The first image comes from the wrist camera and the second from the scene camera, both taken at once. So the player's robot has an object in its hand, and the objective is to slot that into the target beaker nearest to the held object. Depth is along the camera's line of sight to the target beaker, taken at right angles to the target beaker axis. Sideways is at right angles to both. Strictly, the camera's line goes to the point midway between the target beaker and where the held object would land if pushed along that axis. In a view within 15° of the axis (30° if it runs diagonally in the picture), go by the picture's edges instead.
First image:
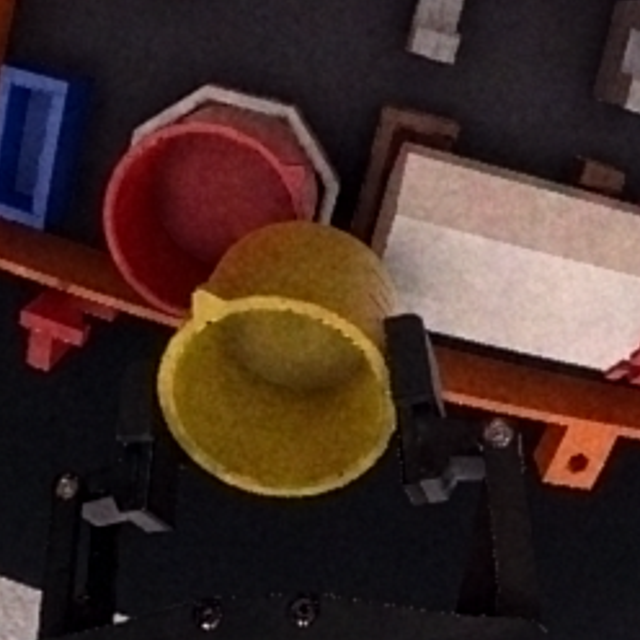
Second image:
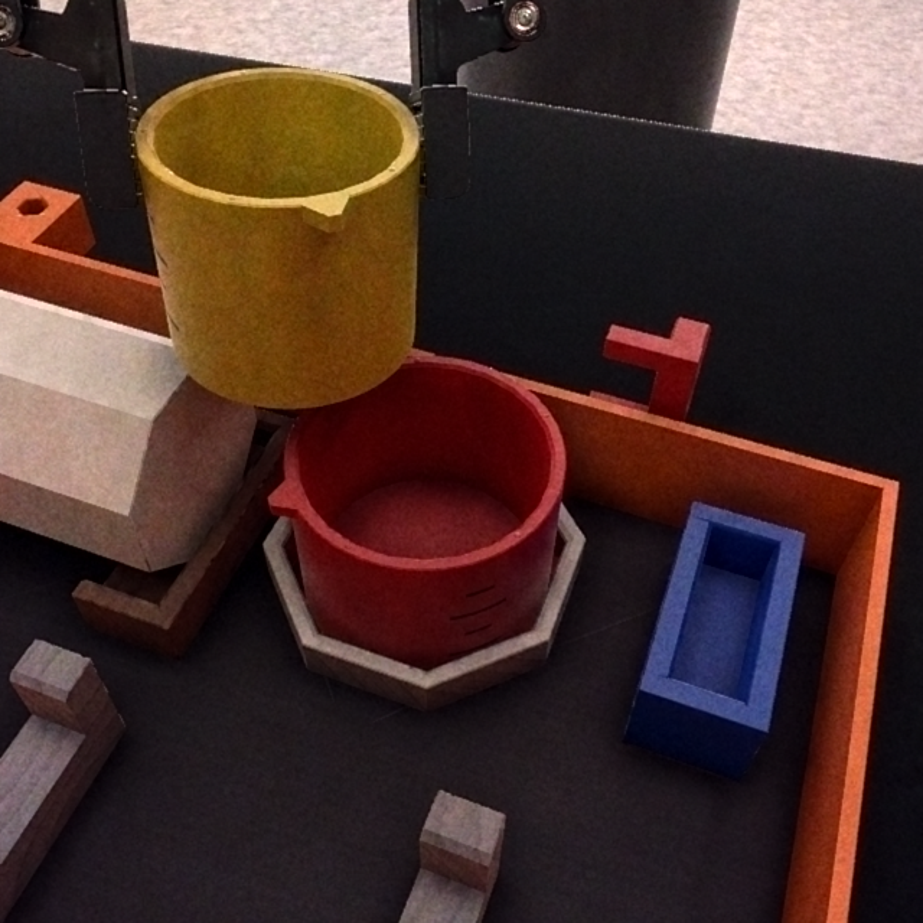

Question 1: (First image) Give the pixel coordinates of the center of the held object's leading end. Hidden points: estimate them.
[302, 310]
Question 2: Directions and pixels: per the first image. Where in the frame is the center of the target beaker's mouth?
[200, 225]
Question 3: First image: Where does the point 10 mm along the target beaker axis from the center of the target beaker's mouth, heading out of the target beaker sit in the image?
[191, 235]
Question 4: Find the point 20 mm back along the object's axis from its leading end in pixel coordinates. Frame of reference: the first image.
[291, 349]
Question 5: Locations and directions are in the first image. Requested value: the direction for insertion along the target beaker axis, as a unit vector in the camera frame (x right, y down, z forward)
[0.12, -0.15, 0.98]
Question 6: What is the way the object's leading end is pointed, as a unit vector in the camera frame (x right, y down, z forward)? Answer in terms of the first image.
[0.15, -0.22, 0.96]
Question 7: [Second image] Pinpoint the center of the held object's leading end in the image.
[295, 329]
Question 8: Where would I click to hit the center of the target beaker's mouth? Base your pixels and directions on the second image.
[425, 452]
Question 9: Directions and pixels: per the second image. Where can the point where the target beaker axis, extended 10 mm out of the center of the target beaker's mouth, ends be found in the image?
[425, 418]
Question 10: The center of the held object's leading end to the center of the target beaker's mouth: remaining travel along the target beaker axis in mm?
13.7 mm
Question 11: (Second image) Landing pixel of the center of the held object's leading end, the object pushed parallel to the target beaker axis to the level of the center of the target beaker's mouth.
[301, 377]
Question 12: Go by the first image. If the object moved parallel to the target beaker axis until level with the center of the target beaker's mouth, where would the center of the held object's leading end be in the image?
[307, 291]
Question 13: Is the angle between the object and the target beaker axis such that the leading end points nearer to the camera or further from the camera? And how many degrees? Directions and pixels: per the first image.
4.4° nearer
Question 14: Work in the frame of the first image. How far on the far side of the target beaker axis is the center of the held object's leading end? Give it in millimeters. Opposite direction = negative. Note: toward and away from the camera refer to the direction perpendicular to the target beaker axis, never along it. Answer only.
2.8
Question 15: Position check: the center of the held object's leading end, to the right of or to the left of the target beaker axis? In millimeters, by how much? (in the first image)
33.5 mm right
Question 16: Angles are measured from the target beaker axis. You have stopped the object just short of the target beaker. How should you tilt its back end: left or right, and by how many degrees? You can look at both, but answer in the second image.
Left, 2.7°
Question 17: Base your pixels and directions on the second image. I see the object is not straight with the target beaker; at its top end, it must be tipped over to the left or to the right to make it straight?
It must be tipped to the left.
